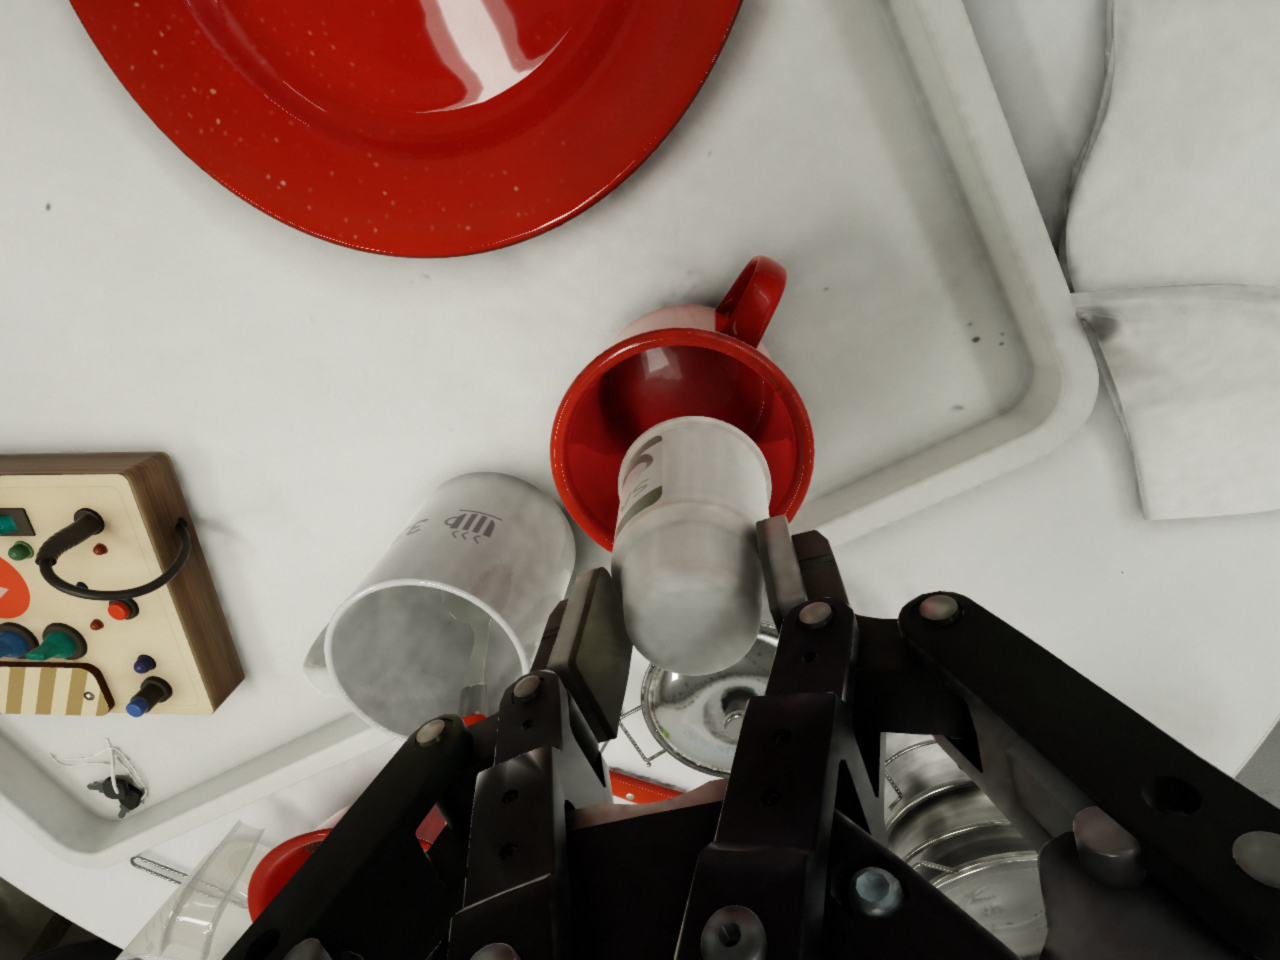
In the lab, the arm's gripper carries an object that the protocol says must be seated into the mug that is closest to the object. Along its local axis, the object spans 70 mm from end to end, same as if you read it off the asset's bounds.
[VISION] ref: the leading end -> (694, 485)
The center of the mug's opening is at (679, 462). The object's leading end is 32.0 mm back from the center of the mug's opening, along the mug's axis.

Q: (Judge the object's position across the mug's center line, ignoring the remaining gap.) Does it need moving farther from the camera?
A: Yes.
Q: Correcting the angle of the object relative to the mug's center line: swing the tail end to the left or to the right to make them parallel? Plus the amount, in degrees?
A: Left, 1°
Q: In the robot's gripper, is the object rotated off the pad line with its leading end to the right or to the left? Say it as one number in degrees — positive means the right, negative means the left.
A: 0
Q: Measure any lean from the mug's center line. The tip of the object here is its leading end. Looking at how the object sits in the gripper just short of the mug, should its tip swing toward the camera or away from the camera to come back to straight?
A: Its tip should swing 2° away from the camera.
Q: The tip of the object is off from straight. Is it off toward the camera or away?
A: toward
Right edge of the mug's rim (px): (800, 470)
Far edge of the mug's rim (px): (673, 565)
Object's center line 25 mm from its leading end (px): (693, 526)
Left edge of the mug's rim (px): (561, 454)
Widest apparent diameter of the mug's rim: 239 px
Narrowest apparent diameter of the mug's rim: 220 px
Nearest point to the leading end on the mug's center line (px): (676, 502)
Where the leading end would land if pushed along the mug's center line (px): (695, 447)
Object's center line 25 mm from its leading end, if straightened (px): (692, 523)
